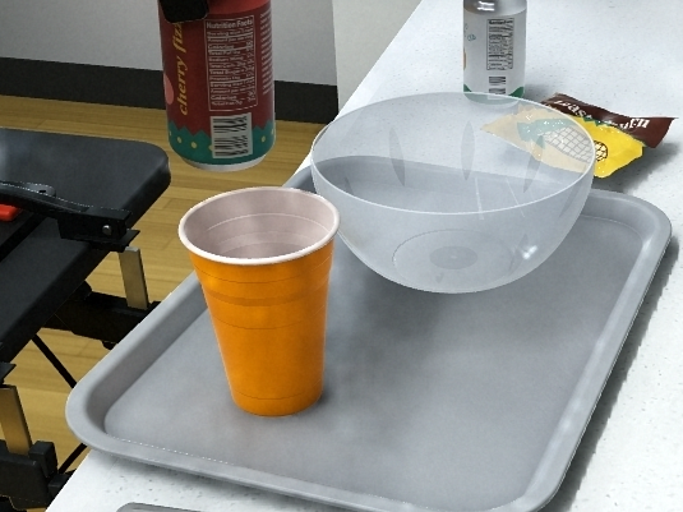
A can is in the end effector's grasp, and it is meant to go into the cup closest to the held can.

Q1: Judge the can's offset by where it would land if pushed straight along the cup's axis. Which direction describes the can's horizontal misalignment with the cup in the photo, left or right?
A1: Left
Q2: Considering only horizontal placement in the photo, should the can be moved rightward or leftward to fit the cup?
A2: It should be moved rightward.
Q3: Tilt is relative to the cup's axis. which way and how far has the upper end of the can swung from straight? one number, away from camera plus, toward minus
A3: -2°
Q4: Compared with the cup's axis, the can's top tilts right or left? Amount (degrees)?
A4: right, 3°
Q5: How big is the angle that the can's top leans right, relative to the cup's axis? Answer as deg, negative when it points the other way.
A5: 3
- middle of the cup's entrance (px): (259, 221)
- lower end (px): (223, 153)
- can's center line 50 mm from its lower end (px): (218, 67)
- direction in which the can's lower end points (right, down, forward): [-0.07, 0.82, 0.58]
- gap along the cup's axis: 45.0 mm
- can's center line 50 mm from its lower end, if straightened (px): (213, 66)
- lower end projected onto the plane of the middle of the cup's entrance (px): (231, 226)
